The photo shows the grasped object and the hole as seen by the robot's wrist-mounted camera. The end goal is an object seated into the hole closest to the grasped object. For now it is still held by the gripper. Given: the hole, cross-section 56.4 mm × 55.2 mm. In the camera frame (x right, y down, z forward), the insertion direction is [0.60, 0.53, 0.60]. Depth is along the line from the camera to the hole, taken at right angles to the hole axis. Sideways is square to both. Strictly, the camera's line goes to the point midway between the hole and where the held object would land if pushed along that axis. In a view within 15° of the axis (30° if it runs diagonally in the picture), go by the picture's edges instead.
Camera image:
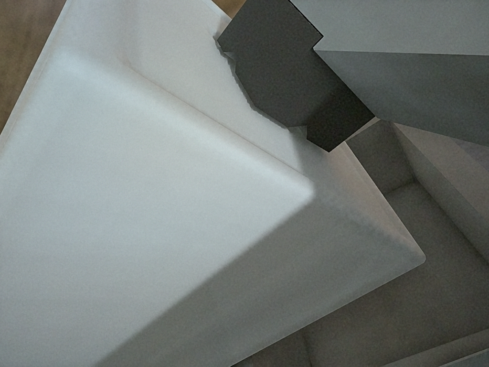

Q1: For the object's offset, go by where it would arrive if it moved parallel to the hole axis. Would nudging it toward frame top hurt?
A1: No
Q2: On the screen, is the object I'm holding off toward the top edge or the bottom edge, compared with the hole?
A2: bottom
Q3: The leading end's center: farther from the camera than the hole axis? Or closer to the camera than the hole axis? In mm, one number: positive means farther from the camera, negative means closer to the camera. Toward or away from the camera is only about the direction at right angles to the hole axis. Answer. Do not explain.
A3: 9.2
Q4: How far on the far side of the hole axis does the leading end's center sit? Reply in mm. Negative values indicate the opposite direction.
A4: 9.2
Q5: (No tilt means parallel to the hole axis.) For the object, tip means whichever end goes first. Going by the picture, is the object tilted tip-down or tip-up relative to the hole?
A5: tip-up
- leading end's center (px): [267, 222]
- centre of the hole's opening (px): [332, 240]
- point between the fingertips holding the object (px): [158, 157]
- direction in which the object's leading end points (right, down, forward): [0.70, 0.34, 0.62]
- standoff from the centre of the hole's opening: 11.4 mm
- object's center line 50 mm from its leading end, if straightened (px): [83, 68]
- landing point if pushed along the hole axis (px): [291, 241]
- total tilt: 13°
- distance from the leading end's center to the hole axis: 11.7 mm
